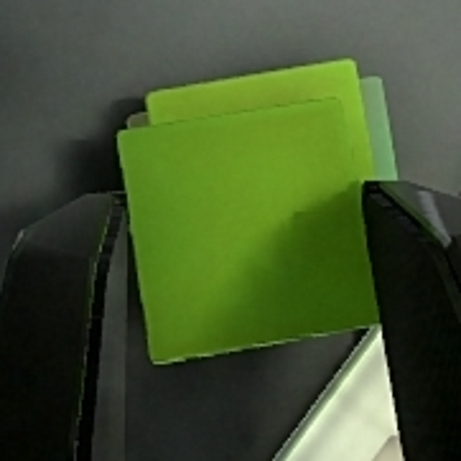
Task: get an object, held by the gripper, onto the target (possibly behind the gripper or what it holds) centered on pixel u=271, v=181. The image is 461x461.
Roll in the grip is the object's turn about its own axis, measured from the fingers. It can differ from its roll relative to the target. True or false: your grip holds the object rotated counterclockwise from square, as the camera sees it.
True
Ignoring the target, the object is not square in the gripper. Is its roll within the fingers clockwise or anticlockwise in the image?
Anticlockwise
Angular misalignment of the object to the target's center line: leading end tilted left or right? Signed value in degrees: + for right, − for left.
+6
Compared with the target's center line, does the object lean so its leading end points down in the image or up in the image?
Down
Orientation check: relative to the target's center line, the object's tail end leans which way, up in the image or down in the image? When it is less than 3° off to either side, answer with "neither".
Up
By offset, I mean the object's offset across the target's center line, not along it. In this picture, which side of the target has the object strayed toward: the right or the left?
It has strayed toward the left.
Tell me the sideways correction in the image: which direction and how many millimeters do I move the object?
Right, 4 mm
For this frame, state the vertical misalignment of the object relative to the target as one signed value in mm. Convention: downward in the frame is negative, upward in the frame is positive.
-5 mm
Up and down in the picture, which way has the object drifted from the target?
Down
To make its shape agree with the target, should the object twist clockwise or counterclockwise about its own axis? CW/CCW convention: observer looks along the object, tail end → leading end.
Counterclockwise
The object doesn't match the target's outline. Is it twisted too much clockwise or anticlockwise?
clockwise
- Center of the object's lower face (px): (248, 229)
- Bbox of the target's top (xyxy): [144, 56, 394, 311]
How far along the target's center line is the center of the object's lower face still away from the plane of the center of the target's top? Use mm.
Can't tell exactly from nearly end-on: about 0 to 11 mm. A look from the side would help.
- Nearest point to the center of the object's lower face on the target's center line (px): (282, 181)
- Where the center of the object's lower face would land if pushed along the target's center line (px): (238, 226)
